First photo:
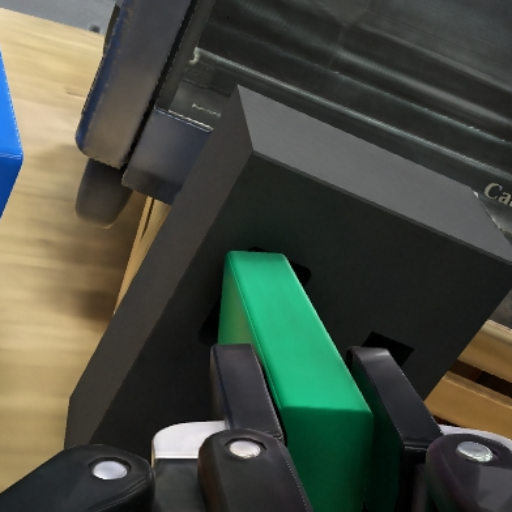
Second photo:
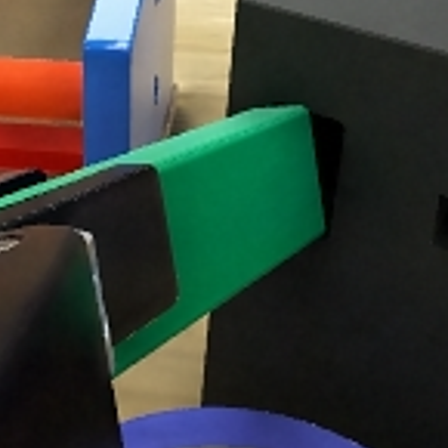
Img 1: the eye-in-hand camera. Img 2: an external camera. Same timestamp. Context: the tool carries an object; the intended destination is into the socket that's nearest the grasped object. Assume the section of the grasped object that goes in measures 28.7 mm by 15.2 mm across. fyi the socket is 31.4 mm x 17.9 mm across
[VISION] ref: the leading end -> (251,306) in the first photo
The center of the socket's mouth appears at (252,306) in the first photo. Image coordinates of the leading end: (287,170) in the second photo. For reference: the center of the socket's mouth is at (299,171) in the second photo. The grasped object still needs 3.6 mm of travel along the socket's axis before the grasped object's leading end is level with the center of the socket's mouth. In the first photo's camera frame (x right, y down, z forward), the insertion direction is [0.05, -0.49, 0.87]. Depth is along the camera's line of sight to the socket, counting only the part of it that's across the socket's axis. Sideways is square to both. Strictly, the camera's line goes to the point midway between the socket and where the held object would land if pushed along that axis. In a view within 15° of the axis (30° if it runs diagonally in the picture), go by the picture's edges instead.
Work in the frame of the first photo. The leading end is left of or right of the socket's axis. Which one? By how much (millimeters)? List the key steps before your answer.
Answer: Leading end at (251,306), socket at (252,306)
Gap along the axis ≈ 3.6 mm
Pushed straight in, it lands at (249,299)
Its miss has a component of 1.7 px left
Scale that way ≈ 3.99 px/mm
Offset = 1.7 / 3.99 = 0.4 mm
So: Left, 0.4 mm
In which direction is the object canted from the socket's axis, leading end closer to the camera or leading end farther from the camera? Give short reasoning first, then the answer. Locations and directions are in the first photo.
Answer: If it were straight, the object would be seen about 33° from end-on
It's seen about 20° from end-on
Its rear end leans 33 - 20 = 13° closer to the camera, so its leading end points farther from the camera
So: Farther
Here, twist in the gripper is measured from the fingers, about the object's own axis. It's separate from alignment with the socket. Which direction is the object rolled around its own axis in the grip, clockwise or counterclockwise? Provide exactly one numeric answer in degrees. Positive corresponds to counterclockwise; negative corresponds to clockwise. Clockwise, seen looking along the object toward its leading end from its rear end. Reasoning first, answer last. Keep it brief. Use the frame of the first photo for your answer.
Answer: Across its leading end, its midline runs from (220,305) to (281,308)
Square in the fingers, that would run from (220,306) to (281,307)
So it's rolled about 2° clockwise
So: -2
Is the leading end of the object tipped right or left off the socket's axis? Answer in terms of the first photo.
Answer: Left
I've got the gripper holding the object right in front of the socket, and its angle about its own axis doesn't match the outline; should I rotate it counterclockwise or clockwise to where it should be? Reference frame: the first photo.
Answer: Rotate it 21° clockwise.
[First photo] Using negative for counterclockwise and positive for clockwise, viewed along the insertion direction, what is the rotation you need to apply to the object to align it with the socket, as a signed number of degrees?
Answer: +21°
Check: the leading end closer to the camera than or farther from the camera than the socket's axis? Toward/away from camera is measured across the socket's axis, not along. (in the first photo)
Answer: Closer
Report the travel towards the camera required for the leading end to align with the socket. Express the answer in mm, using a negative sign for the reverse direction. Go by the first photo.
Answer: -2.3
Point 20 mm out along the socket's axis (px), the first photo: (260,352)
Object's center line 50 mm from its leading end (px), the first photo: (279,388)
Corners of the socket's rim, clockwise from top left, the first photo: (250,244), (314,271), (254,364), (193,340)
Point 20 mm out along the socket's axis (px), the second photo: (262,215)
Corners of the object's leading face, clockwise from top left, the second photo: (249,108), (308,105), (327,235), (266,233)
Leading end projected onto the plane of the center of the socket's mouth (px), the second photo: (293,163)
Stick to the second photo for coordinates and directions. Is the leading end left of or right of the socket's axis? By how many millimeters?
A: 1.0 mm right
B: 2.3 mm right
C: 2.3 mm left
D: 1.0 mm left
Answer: C
